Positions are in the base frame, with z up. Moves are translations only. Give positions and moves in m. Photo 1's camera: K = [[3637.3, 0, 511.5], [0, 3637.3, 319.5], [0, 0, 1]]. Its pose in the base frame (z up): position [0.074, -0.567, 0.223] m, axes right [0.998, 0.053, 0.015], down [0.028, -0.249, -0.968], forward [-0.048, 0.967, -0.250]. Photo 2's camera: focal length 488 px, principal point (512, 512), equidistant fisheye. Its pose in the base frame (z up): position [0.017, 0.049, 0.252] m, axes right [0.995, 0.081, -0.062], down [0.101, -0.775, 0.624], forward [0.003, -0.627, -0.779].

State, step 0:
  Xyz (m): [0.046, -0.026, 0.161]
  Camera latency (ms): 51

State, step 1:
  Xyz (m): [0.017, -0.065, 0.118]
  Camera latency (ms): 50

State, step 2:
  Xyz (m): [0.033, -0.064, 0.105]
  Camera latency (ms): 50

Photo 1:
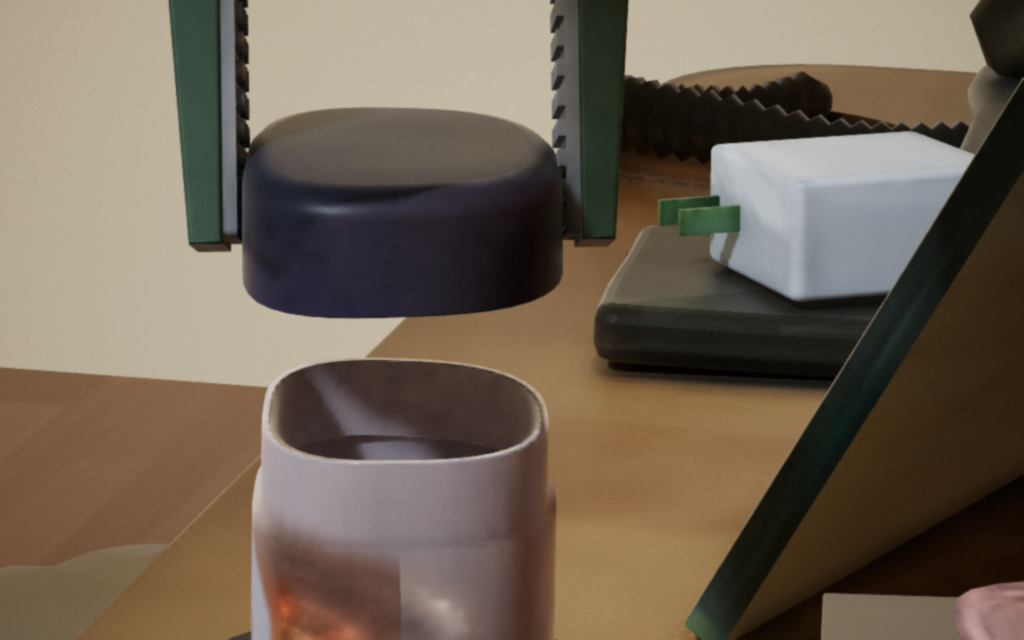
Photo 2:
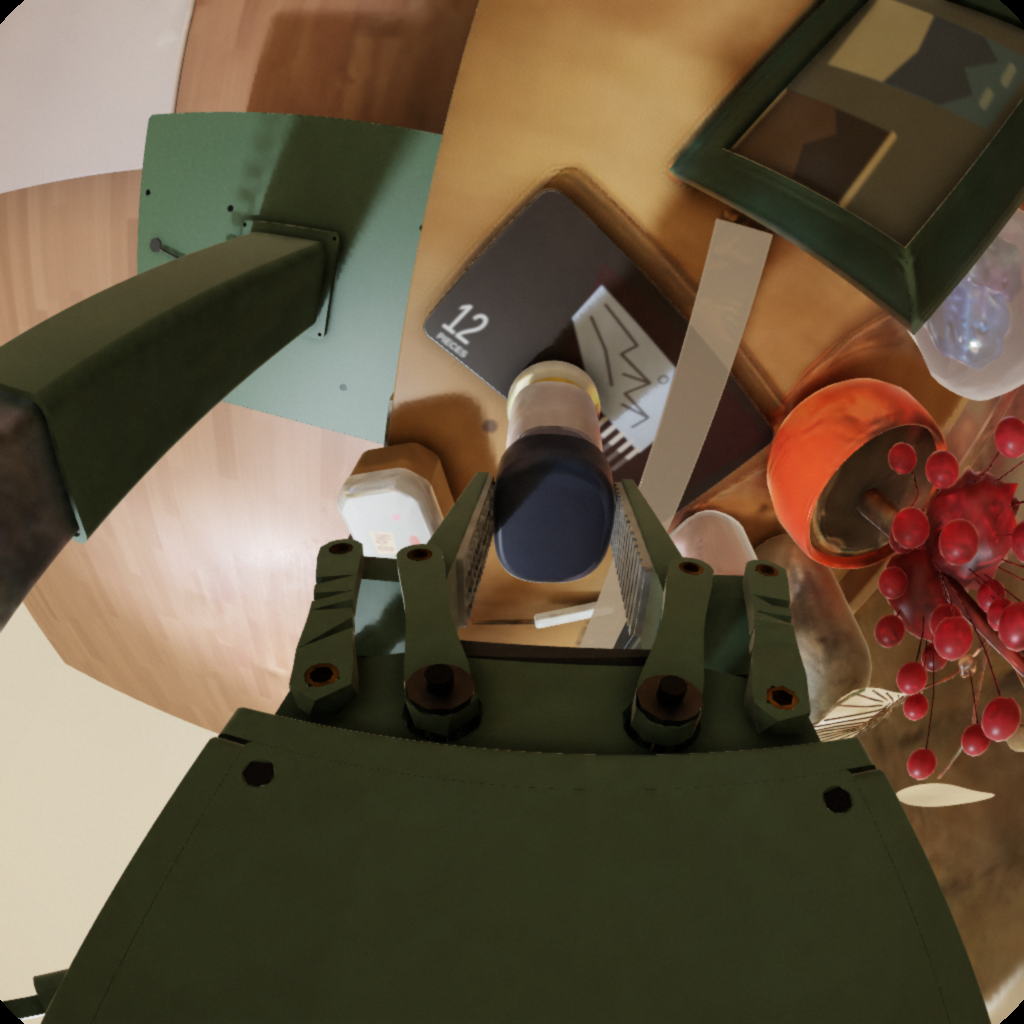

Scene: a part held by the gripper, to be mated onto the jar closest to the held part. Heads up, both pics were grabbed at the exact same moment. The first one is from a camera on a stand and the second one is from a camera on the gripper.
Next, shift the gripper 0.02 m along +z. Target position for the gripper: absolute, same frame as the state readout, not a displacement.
[0.033, -0.064, 0.125]
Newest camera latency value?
50 ms
